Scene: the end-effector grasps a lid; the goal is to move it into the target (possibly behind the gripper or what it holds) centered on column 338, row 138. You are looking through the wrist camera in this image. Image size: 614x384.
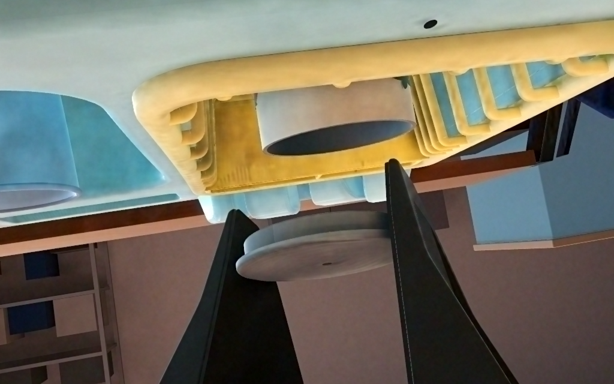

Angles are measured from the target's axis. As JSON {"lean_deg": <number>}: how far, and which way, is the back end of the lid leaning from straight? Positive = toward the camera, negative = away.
{"lean_deg": 13.4}
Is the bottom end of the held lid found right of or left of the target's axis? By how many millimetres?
Left, 9 mm
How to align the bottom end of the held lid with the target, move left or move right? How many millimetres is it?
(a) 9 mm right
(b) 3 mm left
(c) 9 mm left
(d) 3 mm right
a
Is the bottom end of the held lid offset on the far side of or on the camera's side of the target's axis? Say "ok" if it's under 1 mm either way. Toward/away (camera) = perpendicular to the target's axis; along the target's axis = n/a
Camera's side
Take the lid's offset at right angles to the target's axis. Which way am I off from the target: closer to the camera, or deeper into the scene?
Closer to the camera.
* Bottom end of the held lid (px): [323, 235]
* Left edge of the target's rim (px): [266, 151]
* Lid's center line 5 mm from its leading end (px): [325, 254]
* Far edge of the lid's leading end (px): [327, 252]
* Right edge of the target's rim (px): [412, 126]
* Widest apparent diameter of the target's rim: 147 px
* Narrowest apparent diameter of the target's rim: 27 px
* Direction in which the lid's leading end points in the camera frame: [-0.13, -0.94, 0.33]
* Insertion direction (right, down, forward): [-0.16, -0.98, 0.10]
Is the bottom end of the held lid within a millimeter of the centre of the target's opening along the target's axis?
No
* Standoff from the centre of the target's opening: 27 mm
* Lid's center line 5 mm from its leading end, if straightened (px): [326, 254]
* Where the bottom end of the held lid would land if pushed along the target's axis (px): [306, 135]
